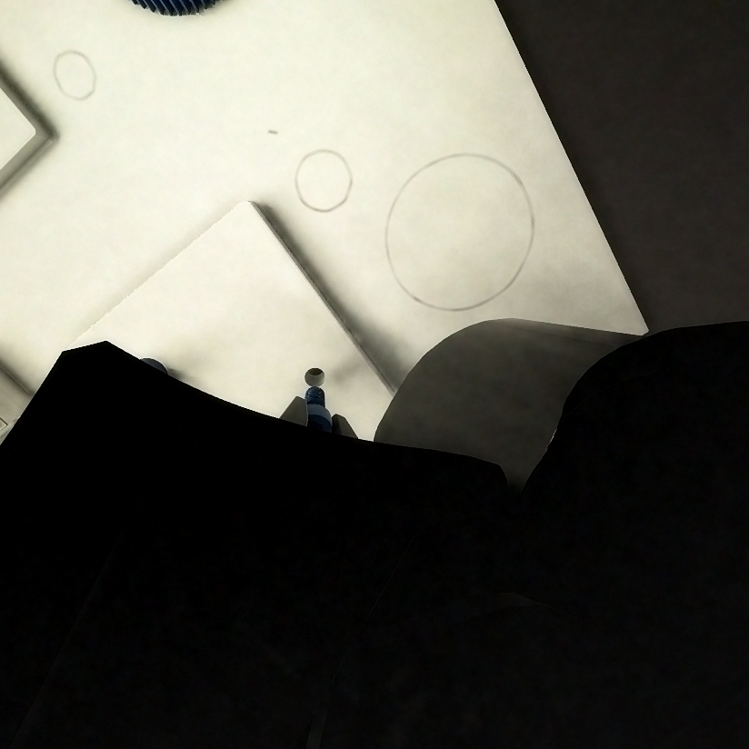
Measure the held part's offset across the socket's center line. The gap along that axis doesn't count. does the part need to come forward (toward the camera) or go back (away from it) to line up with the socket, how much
forward, 3.4 mm

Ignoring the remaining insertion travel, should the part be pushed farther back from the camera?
No.

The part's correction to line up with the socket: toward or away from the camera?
Toward
